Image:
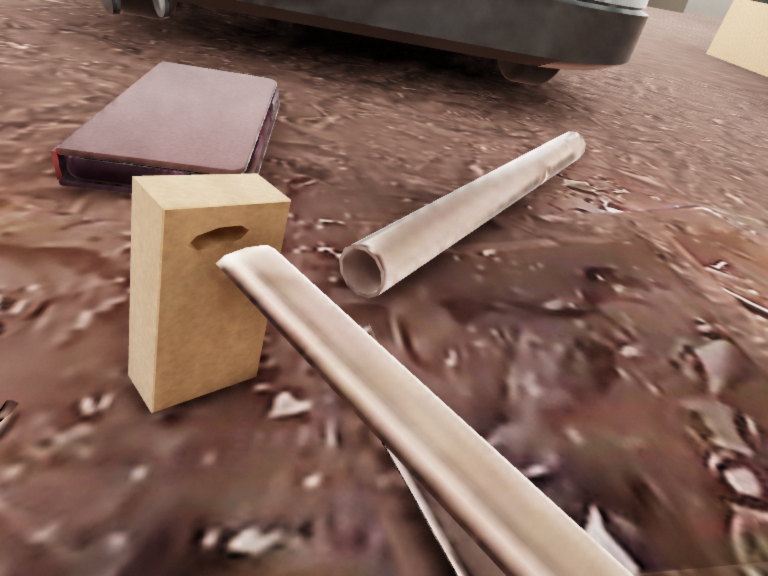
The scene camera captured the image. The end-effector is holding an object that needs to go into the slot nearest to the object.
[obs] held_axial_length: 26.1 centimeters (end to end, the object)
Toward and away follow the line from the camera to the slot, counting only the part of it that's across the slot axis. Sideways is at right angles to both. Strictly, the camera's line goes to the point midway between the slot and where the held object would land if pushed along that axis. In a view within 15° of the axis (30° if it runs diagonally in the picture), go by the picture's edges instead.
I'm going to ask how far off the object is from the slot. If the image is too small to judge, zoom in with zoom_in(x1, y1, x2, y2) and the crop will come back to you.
zoom_in(150, 200, 390, 440)
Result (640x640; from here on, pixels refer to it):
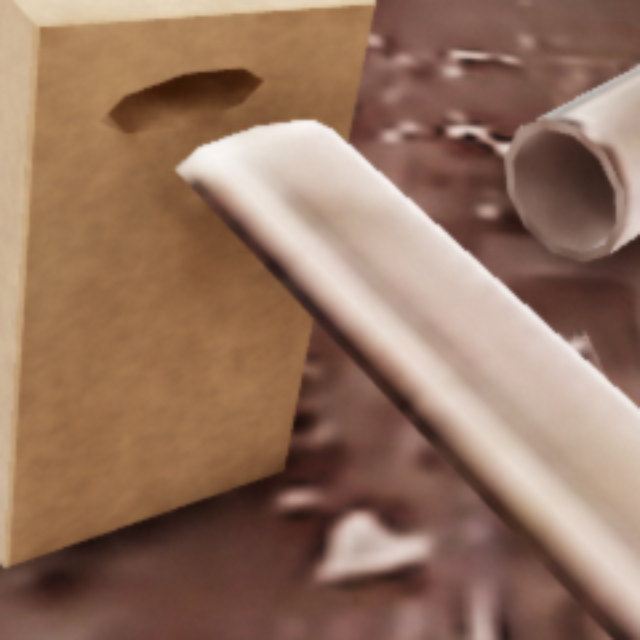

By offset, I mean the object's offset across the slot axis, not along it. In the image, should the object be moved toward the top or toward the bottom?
Bottom

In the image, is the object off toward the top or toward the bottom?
Top

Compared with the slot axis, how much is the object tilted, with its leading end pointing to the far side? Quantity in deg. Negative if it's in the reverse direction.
1

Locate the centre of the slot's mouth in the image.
[185, 100]

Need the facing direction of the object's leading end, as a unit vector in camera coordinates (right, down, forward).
[-0.65, -0.53, 0.54]

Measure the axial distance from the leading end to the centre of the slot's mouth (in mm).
10.3 mm

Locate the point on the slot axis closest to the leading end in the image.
[246, 160]

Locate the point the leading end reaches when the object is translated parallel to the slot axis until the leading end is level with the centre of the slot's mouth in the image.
[194, 88]
